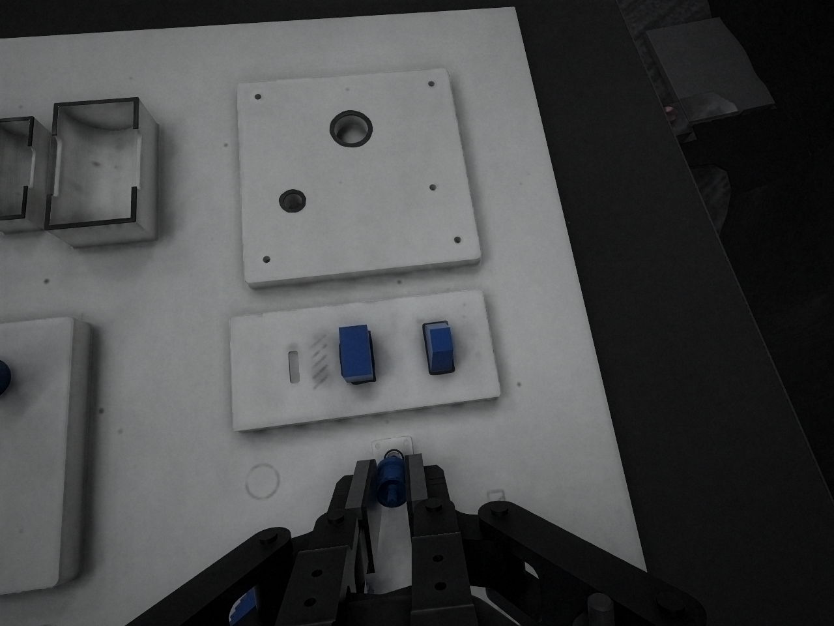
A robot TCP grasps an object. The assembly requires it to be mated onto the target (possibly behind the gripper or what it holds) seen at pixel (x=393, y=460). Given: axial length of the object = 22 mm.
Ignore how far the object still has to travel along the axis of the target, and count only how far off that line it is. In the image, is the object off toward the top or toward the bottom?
Bottom
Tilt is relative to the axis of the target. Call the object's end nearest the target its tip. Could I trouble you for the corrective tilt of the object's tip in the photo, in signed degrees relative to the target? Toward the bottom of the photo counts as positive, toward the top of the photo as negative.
+26°
